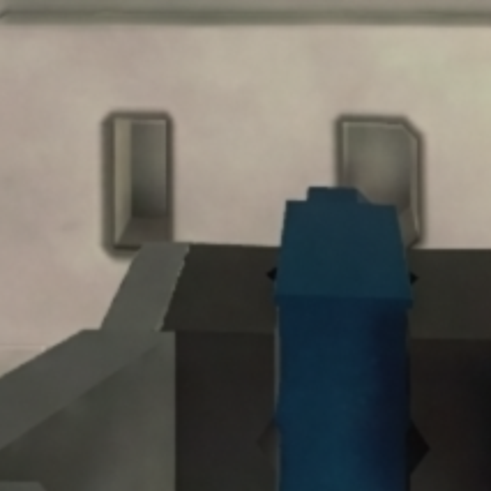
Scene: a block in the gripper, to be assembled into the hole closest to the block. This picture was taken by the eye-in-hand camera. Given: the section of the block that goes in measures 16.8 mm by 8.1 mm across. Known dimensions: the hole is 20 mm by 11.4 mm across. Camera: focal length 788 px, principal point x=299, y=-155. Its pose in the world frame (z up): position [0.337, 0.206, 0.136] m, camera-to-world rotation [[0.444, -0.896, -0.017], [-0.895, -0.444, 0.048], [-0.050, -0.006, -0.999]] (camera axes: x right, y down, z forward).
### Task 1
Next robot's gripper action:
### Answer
Shift the block 6.0 mm to the right and 3.6 mm further from the camera. Then push it straight in.

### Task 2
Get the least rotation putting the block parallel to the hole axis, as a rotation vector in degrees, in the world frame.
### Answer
[-1, 1, 0]

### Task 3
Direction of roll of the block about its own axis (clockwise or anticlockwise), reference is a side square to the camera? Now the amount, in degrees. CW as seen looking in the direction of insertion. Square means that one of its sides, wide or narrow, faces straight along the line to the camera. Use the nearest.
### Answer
1° clockwise

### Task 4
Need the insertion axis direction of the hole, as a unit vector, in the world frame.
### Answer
[0.00, 0.00, -1.00]

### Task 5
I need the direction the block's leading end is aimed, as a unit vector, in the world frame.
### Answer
[0.02, 0.02, -1.00]
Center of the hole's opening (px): x=381, y=189
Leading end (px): x=340, y=256
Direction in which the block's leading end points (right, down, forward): [0.04, -0.02, 1.00]
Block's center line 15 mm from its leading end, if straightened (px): x=340, y=333
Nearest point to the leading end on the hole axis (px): x=392, y=285
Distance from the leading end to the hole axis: 7.0 mm
